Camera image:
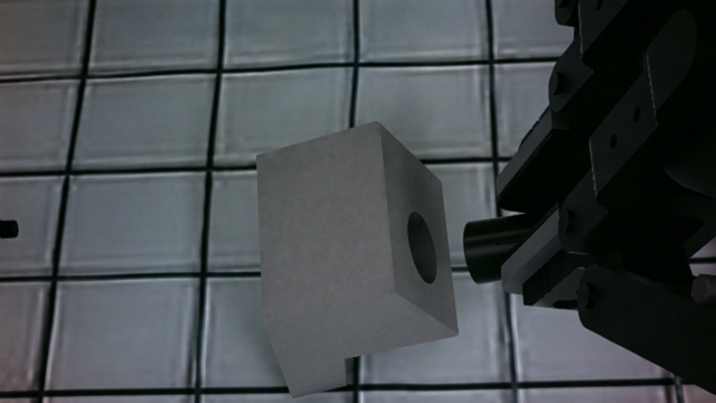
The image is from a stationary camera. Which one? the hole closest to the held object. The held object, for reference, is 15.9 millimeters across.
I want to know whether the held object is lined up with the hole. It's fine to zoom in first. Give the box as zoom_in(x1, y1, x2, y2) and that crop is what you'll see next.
zoom_in(360, 170, 550, 360)
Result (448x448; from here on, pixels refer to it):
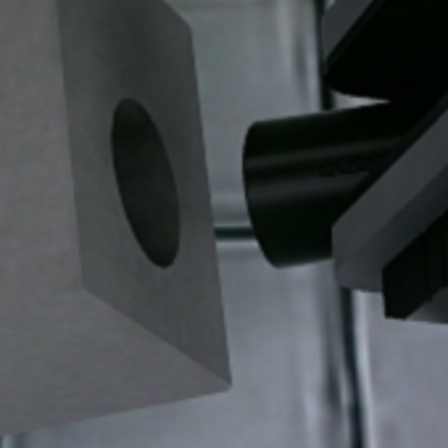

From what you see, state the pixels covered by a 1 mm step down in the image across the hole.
9.4

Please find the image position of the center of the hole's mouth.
[146, 182]

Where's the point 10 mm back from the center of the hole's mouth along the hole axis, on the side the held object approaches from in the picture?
[234, 161]

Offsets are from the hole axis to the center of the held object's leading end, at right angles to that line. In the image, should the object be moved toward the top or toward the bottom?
Top

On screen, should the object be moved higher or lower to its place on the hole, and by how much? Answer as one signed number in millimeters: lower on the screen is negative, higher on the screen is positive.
+4 mm

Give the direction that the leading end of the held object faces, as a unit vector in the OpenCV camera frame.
[-0.91, 0.17, 0.38]

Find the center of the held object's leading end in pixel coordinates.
[267, 195]

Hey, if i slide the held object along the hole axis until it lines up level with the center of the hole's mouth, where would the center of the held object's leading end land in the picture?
[156, 221]

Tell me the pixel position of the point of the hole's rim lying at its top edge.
[126, 97]

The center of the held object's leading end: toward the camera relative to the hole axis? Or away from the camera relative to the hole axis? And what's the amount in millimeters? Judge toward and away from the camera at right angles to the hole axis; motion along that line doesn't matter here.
0 mm

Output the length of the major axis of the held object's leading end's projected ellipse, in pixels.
151 px

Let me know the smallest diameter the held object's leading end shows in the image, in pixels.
45 px

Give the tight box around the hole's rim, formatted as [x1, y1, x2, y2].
[111, 97, 180, 268]
